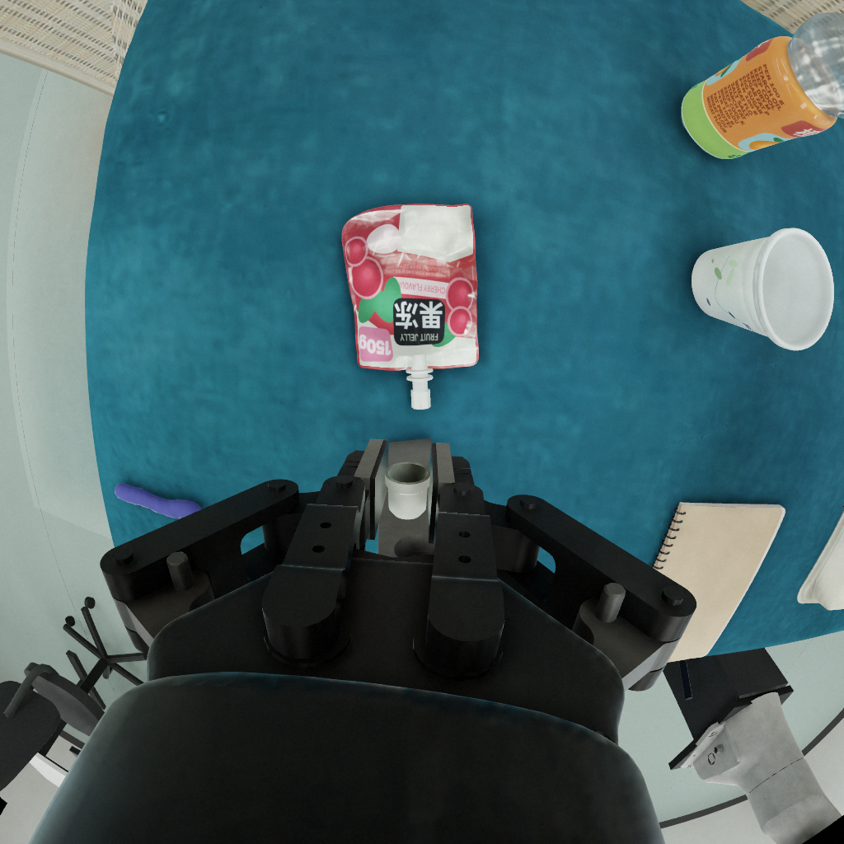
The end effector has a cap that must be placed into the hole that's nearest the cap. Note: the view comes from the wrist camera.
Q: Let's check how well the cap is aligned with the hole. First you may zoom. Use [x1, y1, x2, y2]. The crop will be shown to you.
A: [320, 420, 540, 640]
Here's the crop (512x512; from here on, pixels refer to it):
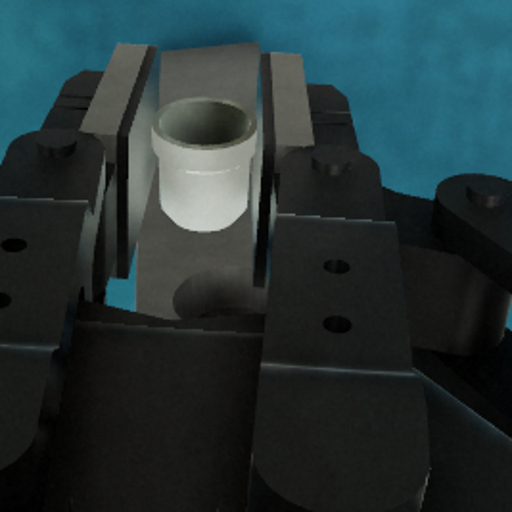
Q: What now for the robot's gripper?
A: Swing the cap's tail end 6° to the left and 4° away from the viewer, pivoting on its leading end. Shift the cap 2.5 mm to the right and 11.2 mm away from the viewer. Then push it straight in.
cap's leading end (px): [203, 210]
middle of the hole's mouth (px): [226, 296]
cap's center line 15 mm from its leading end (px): [205, 132]
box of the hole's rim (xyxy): [172, 266, 281, 330]
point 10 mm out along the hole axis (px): [222, 252]
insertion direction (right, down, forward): [0.08, 0.95, 0.32]
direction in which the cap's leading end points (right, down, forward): [-0.03, 0.92, 0.38]
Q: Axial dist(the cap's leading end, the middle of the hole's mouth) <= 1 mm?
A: no
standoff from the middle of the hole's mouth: 25.8 mm
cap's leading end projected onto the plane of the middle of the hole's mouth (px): [217, 334]
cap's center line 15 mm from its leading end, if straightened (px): [195, 129]
